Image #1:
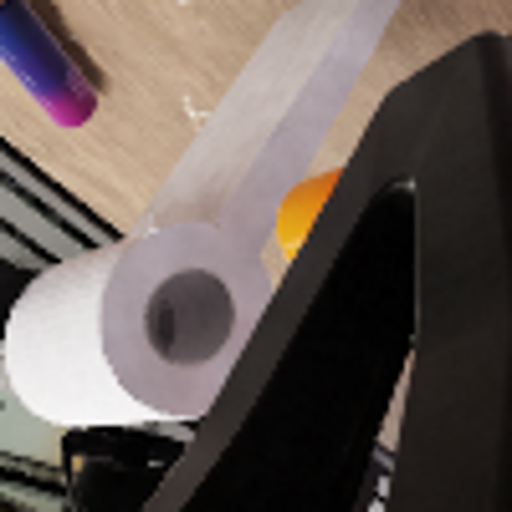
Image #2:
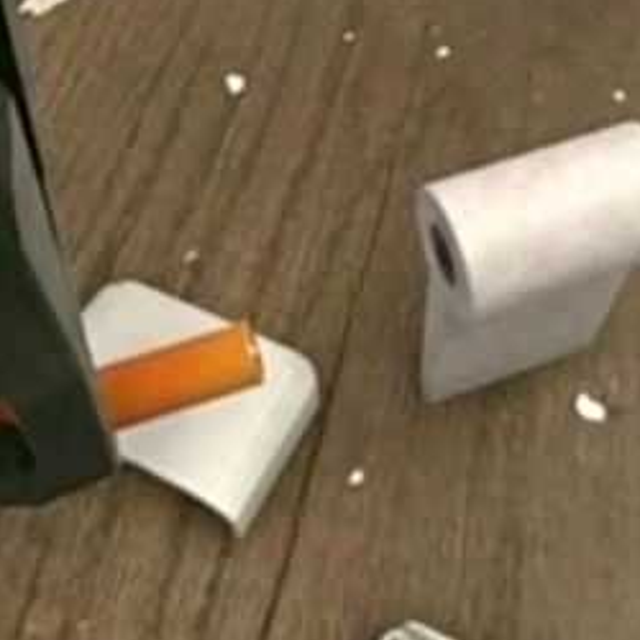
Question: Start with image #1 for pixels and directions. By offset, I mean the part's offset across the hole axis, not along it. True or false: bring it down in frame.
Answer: True

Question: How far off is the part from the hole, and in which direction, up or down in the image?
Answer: 5.9 mm up

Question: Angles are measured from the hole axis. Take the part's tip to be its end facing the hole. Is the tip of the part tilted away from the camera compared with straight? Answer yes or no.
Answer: no

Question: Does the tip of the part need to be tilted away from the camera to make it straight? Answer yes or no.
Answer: yes

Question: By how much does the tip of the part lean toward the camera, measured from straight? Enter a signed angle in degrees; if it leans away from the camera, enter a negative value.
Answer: 6°

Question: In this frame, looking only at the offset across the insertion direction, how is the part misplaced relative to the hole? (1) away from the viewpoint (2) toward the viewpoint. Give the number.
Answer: 1

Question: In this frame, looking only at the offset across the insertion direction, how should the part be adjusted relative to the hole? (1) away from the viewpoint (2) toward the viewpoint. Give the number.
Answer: 2
